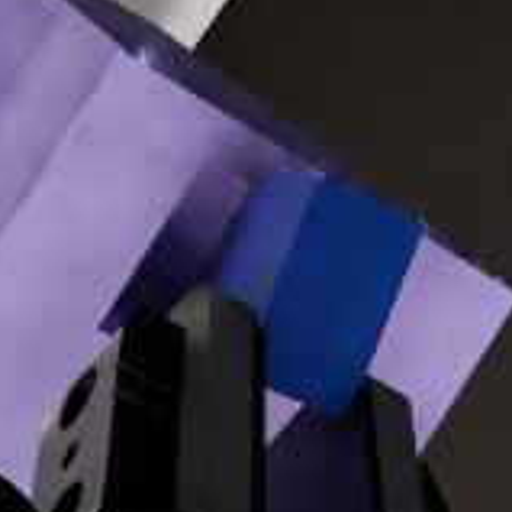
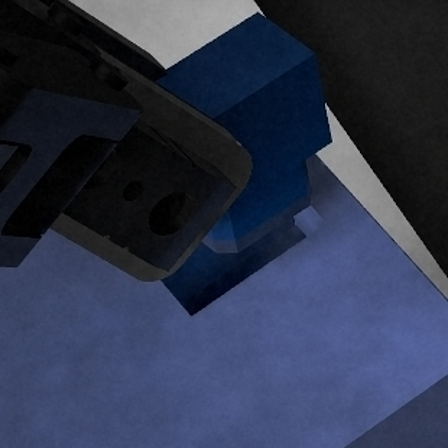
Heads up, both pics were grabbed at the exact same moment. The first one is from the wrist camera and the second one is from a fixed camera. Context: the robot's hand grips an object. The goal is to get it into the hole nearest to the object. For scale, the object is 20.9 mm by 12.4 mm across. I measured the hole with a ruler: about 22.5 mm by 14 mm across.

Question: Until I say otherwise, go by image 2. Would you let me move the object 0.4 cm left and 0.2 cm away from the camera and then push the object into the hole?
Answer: No. Tilt the object's tail end 7 degrees left and 10 degrees toward the camera, pivoting on its leading end. Roll it 7 degrees clockwise, as seen from its tail end. Then make that move, and guide it straight in.
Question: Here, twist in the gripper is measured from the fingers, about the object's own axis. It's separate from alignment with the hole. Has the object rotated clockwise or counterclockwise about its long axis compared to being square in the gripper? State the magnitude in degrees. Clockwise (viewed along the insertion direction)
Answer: counterclockwise, 7 degrees
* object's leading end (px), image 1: (251, 269)
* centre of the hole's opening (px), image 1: (201, 271)
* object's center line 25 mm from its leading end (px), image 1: (330, 298)
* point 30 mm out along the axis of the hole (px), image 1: (294, 370)
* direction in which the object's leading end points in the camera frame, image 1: [-0.32, -0.01, 0.95]
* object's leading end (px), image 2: (255, 215)
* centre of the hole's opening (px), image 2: (231, 238)
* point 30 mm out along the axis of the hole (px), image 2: (177, 109)
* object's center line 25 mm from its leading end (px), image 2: (225, 76)
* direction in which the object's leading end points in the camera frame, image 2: [0.12, 0.70, 0.70]
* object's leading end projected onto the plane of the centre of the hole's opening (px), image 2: (263, 235)
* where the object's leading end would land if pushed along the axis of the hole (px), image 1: (237, 255)
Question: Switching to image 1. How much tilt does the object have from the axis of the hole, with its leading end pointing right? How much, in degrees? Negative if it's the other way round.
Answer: 1
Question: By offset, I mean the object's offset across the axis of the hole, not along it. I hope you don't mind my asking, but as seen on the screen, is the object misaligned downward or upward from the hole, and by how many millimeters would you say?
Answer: Upward, 1 mm
